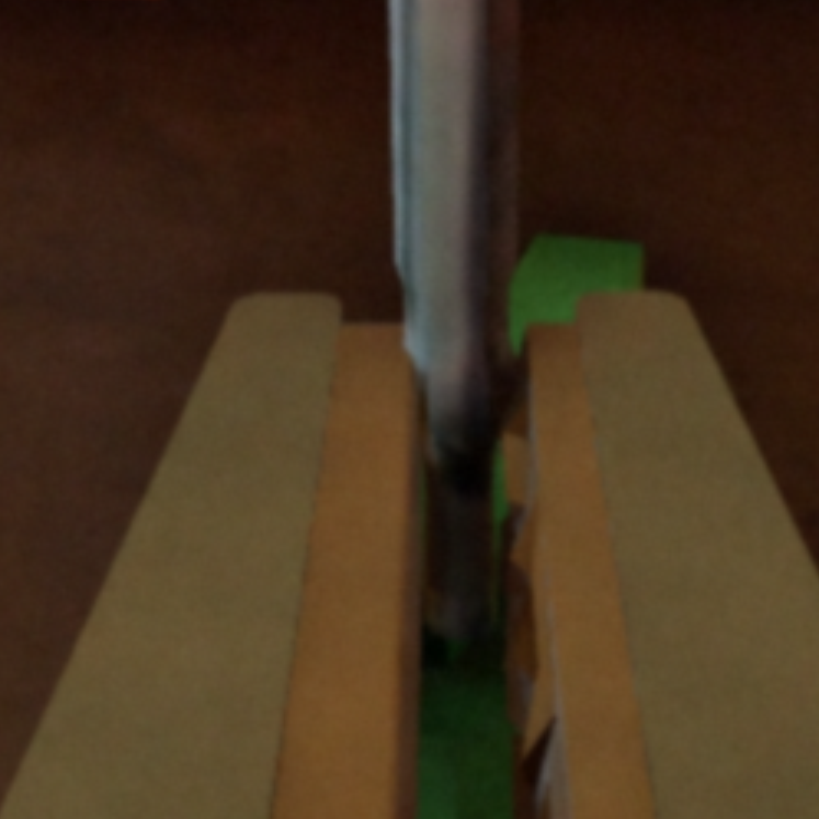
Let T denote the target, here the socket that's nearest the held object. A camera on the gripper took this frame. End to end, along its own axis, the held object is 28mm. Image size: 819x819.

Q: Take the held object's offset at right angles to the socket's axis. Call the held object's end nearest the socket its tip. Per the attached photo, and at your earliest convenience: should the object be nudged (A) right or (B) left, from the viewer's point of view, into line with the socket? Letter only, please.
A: B

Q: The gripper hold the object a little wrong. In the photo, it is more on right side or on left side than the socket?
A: Right side

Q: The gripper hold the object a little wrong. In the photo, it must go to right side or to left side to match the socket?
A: Left side

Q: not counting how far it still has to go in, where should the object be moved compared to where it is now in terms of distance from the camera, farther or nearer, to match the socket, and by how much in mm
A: farther, 3 mm
